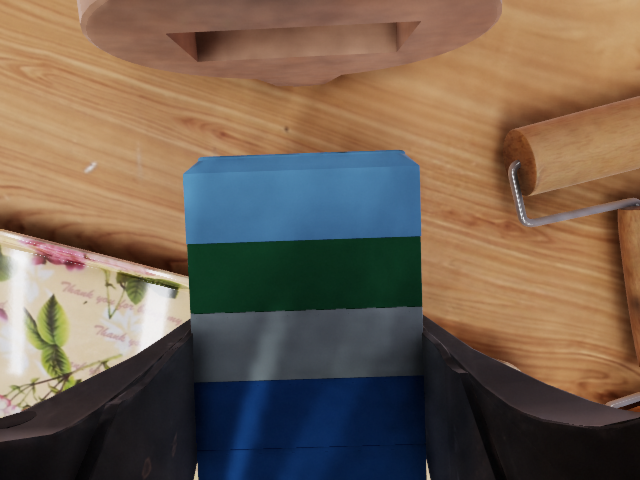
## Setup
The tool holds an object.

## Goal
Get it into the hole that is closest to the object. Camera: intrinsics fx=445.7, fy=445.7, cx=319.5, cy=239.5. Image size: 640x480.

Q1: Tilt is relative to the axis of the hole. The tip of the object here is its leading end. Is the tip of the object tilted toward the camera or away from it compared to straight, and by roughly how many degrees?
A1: Away from the camera, 8°
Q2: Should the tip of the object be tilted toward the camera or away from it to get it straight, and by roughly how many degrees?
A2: Toward the camera, 8°
